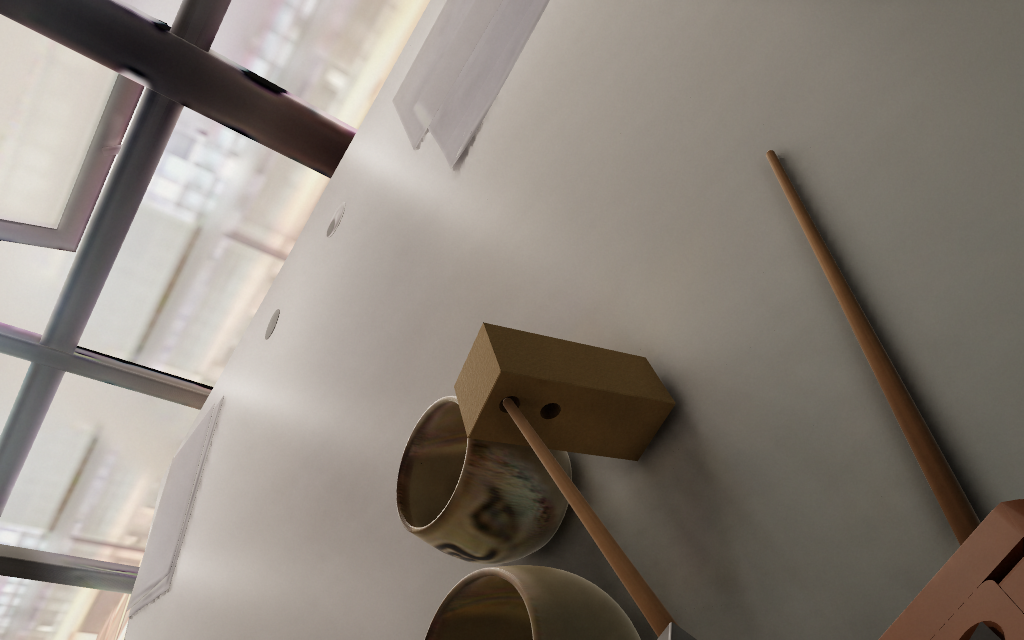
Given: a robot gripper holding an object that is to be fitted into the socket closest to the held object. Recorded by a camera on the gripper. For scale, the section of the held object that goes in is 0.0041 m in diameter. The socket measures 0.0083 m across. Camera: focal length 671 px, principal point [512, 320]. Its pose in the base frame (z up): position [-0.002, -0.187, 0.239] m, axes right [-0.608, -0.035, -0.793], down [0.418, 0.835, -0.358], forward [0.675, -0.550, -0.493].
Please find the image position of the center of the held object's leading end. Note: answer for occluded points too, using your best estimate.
[505, 400]
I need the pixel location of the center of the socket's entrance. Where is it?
[509, 404]
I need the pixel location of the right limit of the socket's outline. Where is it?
[520, 400]
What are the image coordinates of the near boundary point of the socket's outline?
[507, 396]
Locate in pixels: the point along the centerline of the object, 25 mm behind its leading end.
[533, 439]
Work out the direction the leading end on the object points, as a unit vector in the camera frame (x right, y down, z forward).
[-0.39, -0.44, 0.81]
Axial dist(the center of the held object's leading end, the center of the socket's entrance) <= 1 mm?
yes
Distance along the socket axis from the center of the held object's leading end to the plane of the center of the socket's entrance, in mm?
0.4 mm
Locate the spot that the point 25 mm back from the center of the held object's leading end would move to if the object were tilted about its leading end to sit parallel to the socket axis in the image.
[522, 447]
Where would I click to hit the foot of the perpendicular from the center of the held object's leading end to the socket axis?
[510, 405]
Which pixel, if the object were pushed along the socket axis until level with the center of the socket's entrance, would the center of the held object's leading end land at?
[505, 399]
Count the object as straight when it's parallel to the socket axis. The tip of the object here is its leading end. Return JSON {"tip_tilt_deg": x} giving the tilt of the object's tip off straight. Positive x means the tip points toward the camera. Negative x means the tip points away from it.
{"tip_tilt_deg": -4}
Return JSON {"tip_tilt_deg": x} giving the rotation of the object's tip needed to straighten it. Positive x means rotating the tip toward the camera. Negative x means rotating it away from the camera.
{"tip_tilt_deg": 4}
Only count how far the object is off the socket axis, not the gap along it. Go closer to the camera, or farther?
Farther.
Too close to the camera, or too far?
Too close.
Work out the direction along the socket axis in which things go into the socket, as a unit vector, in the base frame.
[0.45, -0.89, 0.00]
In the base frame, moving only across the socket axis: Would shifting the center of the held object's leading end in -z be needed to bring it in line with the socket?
yes
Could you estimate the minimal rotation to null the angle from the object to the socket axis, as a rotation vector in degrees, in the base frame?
[4, 2, -10]
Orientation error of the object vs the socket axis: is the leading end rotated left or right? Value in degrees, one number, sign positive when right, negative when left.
-10
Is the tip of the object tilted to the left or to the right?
The tip is tilted to the left.
